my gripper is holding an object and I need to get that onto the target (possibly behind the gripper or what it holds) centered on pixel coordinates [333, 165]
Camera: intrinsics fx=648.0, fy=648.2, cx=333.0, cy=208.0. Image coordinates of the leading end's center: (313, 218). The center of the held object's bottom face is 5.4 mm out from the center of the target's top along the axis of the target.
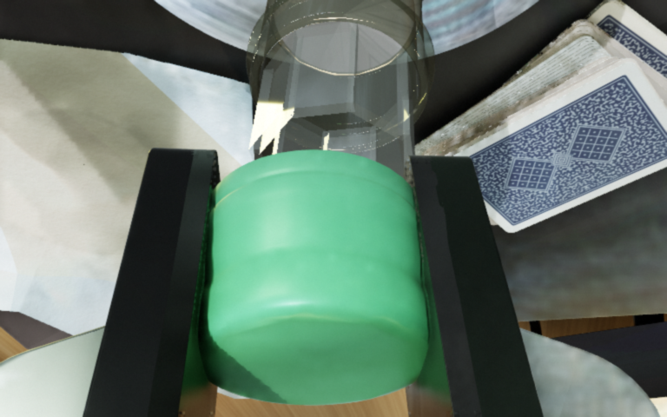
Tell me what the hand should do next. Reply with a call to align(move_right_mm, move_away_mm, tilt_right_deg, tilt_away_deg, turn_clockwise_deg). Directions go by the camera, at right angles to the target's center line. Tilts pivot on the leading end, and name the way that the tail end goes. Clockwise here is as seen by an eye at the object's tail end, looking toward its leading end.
align(1.9, -3.5, -4, -3, 0)
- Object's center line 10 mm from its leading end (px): (314, 292)
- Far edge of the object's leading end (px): (310, 272)
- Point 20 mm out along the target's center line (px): (324, 310)
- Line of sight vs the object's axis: 55°
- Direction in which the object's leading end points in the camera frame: [-0.02, -0.81, 0.59]
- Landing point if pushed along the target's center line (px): (316, 183)
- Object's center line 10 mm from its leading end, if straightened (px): (307, 289)
